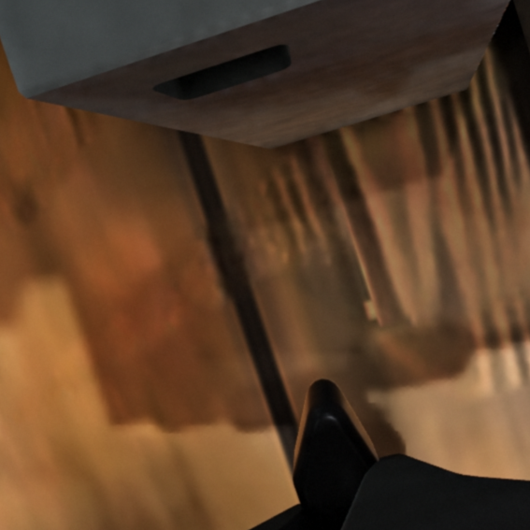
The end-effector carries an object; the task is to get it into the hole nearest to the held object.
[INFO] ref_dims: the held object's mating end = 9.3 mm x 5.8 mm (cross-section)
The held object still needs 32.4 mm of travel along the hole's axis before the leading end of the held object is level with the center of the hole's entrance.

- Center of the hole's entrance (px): (230, 74)
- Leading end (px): (319, 387)
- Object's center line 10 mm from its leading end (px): (339, 474)
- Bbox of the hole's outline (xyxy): [154, 44, 291, 99]
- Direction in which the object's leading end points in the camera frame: [-0.20, -0.95, -0.25]
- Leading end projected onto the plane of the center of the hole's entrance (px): (222, 66)
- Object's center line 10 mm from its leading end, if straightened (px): (346, 478)
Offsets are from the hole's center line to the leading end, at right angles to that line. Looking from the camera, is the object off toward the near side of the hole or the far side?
Near side
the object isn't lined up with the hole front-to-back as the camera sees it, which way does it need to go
back, away from the camera
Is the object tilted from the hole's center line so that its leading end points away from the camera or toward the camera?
Toward
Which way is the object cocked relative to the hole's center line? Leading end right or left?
Right
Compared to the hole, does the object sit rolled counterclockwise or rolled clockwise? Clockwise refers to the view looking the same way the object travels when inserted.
Clockwise
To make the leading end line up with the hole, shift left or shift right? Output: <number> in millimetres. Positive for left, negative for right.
-1
